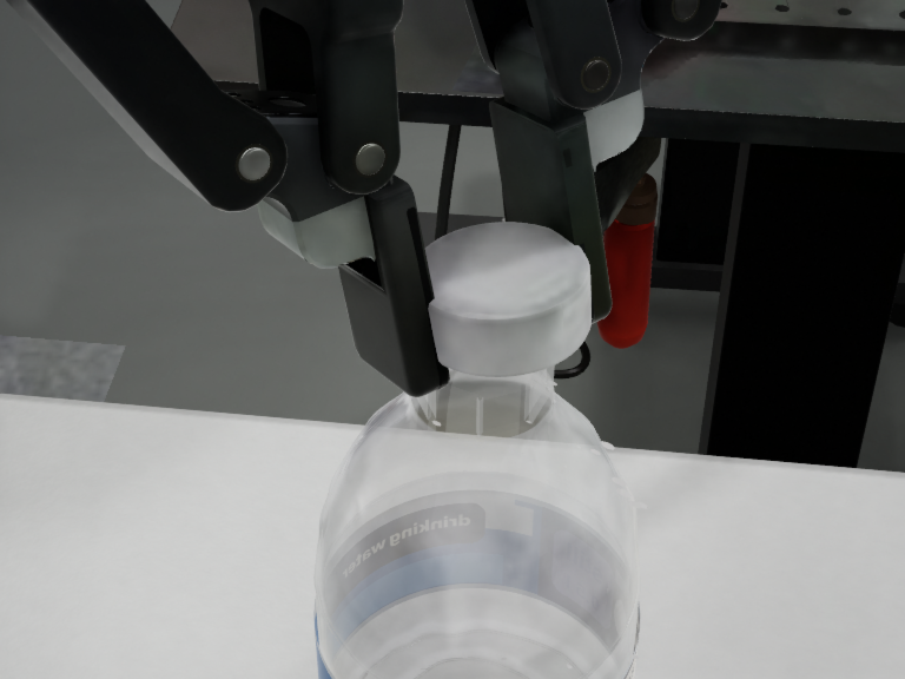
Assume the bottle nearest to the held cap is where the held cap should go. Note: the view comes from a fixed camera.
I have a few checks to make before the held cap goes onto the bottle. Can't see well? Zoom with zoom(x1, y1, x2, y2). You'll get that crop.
zoom(320, 120, 630, 430)
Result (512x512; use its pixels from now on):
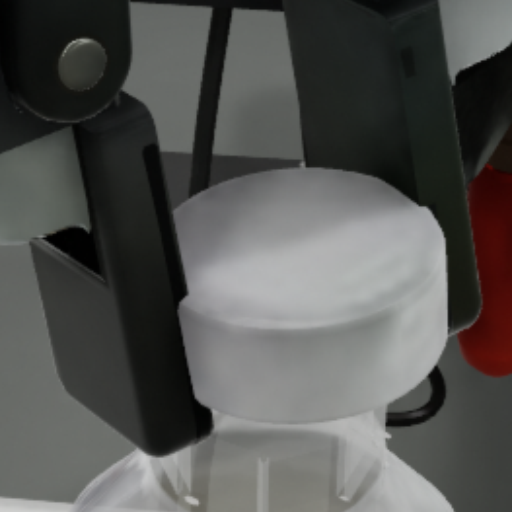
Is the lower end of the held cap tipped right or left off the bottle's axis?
right
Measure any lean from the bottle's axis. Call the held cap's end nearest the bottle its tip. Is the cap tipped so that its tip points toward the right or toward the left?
Its tip points toward the right.
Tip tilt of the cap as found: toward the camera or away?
As found, the tip is tilted 6° toward the camera.
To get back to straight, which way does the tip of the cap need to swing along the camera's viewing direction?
Away from the camera
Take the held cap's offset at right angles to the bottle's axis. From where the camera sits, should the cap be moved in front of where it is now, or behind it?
in front
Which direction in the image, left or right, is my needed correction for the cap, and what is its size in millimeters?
Left, 4 mm
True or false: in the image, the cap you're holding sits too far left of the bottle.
False
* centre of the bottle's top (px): [265, 382]
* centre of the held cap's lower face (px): [301, 341]
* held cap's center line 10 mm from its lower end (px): [296, 259]
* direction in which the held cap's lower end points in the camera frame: [0.07, 0.81, 0.58]
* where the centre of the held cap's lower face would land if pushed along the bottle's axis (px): [301, 366]
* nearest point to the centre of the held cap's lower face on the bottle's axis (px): [265, 357]
